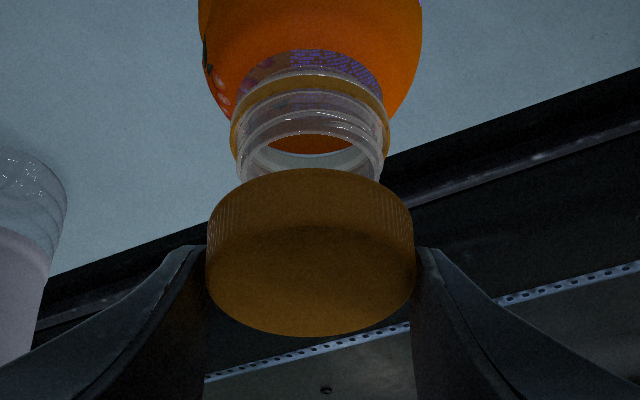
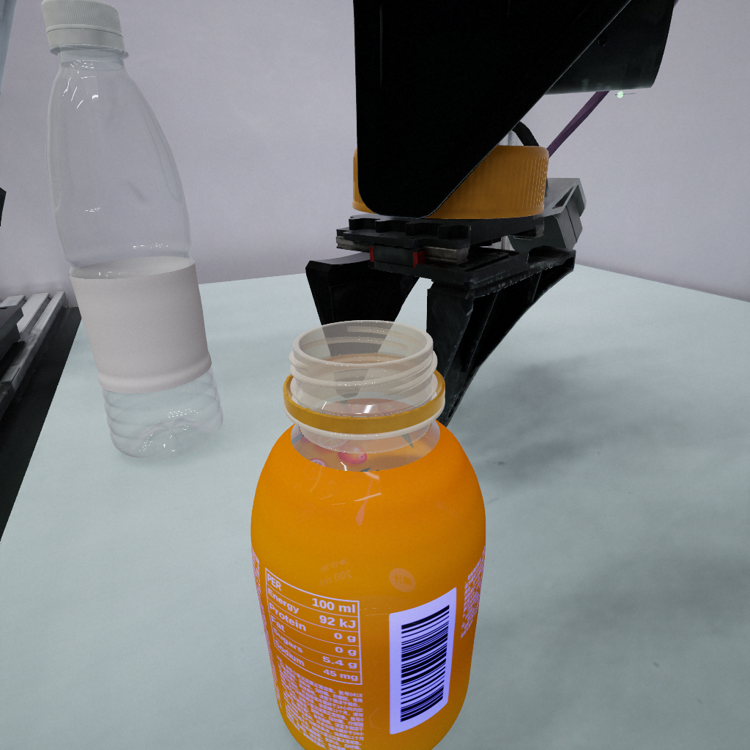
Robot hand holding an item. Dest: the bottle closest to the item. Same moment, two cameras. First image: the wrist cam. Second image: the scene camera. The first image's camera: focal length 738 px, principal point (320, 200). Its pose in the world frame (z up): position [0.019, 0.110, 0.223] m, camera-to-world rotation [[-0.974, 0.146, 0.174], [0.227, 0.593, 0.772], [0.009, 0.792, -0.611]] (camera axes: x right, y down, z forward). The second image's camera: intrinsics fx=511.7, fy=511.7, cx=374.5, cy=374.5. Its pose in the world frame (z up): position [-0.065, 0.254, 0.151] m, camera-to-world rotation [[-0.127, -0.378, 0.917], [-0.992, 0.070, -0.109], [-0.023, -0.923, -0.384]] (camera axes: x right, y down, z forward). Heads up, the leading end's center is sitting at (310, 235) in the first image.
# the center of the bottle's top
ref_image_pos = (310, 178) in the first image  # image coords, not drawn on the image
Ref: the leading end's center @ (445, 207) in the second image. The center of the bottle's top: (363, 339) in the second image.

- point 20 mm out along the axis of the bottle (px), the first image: (310, 248)
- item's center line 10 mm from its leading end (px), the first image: (311, 279)
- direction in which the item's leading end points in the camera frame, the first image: [-0.02, -0.77, 0.64]
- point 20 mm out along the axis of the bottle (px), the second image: (360, 254)
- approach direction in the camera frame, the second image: [0.02, 0.92, 0.38]
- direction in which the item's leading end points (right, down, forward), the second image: [-0.01, 0.92, 0.40]
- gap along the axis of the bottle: 29.7 mm
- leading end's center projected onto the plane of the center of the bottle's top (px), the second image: (442, 340)
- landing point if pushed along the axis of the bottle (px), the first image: (310, 124)
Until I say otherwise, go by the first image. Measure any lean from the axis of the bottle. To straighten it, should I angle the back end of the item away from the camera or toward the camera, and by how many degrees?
Away from the camera, 2 degrees
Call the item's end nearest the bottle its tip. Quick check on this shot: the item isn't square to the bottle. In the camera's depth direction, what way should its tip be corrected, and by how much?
Toward the camera, 2°
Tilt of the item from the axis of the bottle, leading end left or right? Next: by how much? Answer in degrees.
left, 1 degree
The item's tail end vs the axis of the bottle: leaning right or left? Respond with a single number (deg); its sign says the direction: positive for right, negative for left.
1
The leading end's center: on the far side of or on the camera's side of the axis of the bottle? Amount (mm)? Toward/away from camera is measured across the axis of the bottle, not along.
camera's side, 18.7 mm
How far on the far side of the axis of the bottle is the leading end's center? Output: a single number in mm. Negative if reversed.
-18.7
